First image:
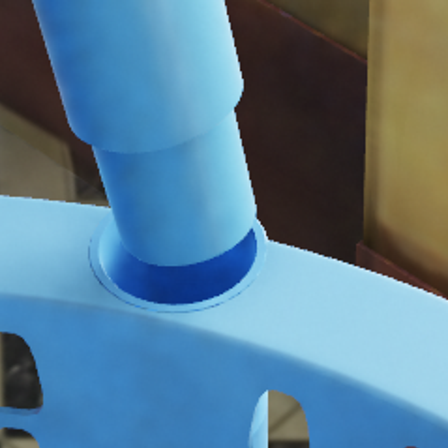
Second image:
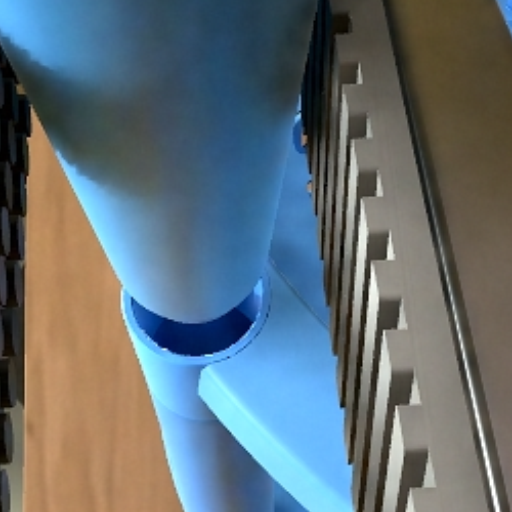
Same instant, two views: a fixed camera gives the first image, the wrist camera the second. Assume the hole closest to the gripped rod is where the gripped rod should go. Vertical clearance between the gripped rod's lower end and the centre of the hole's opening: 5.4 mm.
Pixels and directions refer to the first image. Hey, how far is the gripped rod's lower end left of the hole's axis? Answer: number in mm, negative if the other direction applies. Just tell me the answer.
-1.5
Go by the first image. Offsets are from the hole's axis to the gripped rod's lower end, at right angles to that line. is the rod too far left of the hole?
no
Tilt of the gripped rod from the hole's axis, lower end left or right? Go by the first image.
Right
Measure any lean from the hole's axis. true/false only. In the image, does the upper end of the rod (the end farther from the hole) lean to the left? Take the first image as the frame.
true
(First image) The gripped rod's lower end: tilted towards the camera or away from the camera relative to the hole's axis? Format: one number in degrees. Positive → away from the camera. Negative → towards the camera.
-10
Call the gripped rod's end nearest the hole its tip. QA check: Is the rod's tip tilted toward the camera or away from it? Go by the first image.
The tip is tilted 10° toward the camera.
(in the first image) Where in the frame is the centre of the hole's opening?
(177, 247)
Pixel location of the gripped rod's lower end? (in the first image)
(189, 225)
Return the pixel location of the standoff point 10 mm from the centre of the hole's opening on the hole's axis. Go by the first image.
(174, 189)
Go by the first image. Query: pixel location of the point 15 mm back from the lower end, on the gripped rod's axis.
(162, 125)
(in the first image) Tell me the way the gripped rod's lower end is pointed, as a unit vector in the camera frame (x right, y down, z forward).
[0.17, 0.77, 0.61]
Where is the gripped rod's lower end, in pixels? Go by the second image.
(193, 266)
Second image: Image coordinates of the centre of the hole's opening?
(196, 294)
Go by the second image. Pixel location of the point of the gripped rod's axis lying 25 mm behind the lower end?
(188, 232)
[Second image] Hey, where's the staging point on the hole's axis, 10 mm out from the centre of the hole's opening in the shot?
(192, 268)
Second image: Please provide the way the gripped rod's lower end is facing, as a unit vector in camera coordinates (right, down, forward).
[-0.01, 0.16, 0.99]
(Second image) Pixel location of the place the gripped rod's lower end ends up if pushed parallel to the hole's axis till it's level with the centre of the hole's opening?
(195, 280)
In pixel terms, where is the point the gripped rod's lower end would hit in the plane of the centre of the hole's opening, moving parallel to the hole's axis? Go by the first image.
(190, 256)
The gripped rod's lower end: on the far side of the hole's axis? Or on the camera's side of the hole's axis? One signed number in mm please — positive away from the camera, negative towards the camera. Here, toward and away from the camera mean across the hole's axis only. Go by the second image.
2.3
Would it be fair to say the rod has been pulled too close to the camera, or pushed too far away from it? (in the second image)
pushed
